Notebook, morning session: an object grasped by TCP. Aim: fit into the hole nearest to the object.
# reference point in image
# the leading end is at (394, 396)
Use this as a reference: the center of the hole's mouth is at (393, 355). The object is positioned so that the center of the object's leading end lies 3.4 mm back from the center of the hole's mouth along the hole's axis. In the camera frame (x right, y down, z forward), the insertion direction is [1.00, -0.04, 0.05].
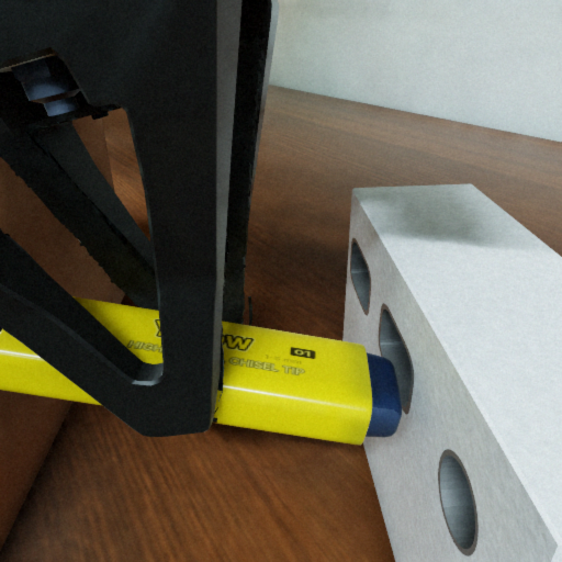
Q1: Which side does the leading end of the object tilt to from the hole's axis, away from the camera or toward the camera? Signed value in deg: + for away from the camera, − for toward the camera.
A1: -0.1
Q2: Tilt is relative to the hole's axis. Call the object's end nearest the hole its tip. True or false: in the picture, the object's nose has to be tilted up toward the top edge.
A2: True
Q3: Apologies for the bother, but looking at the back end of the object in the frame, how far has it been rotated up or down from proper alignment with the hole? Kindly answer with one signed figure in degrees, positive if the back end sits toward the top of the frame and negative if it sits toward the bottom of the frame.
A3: +12.0°
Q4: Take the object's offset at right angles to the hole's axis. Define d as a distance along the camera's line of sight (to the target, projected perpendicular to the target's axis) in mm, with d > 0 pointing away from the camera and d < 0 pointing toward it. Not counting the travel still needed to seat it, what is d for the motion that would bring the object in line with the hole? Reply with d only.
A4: 9.5
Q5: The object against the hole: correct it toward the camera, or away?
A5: away
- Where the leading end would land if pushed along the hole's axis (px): (409, 395)
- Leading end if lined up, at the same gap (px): (379, 355)
